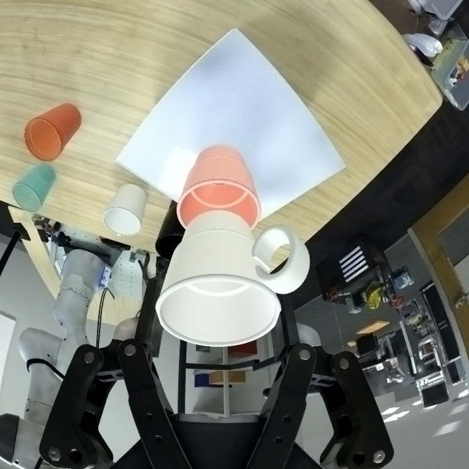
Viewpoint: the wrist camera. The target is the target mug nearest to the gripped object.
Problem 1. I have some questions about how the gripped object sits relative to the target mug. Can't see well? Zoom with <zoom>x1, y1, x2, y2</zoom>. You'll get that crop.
<zoom>60, 160, 340, 440</zoom>
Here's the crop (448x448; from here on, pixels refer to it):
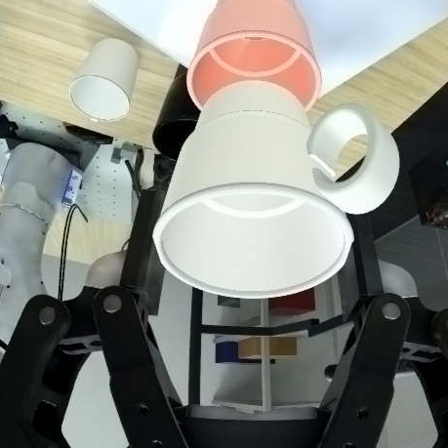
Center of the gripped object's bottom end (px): (253, 124)
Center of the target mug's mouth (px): (254, 87)
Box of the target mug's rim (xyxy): [192, 38, 315, 127]
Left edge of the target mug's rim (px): (192, 86)
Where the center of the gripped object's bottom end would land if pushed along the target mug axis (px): (253, 94)
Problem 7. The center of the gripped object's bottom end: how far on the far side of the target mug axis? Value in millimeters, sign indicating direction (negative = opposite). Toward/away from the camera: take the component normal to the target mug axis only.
4.7
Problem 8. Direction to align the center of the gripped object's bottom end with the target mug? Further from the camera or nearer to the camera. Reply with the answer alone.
Nearer
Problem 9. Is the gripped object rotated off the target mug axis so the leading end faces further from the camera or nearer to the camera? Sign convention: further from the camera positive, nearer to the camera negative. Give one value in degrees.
12.4
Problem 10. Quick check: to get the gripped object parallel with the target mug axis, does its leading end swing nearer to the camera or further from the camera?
Nearer
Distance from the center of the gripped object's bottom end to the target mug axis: 4.7 mm
